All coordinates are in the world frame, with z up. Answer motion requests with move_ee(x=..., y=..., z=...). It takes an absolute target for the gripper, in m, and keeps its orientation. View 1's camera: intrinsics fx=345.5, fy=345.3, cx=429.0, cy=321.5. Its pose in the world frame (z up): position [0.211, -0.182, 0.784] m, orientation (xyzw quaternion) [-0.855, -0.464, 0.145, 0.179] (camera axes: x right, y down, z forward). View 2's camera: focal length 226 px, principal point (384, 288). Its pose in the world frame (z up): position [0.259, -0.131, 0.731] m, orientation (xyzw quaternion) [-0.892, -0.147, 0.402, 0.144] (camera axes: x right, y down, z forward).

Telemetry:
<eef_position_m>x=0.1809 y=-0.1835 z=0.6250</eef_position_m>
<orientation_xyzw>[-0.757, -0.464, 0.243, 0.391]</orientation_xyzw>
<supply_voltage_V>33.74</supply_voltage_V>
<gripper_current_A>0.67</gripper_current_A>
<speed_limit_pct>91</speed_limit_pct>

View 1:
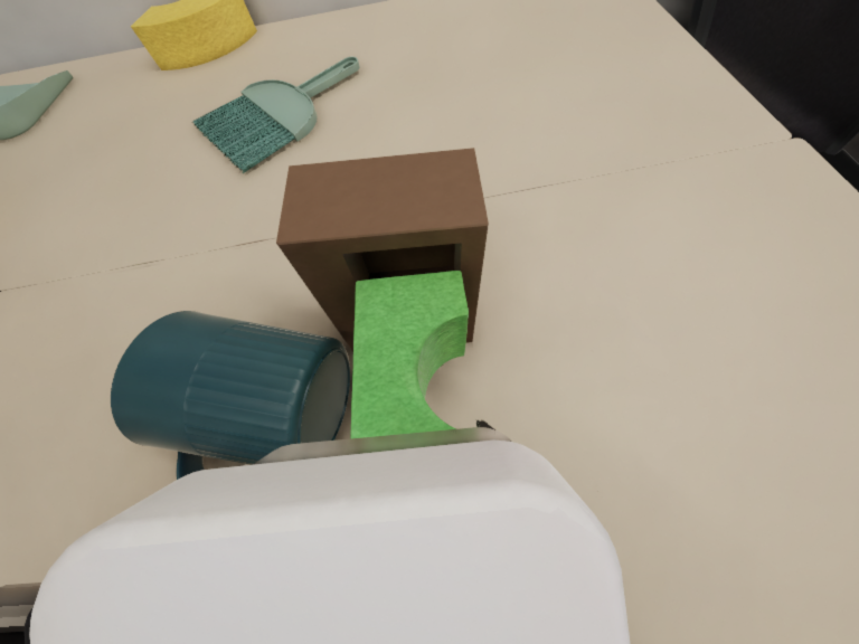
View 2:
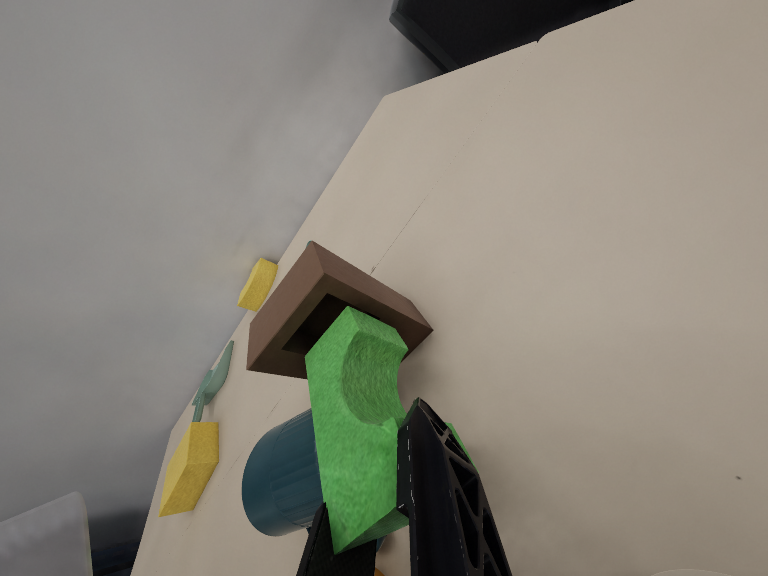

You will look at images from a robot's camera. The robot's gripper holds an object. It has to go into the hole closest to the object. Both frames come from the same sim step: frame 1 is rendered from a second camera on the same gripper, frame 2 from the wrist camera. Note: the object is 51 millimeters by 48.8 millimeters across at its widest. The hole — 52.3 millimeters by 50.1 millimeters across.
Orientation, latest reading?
[-0.757, -0.464, 0.243, 0.391]
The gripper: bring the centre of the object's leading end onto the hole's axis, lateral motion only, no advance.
move_ee(x=0.1806, y=-0.1841, z=0.6403)
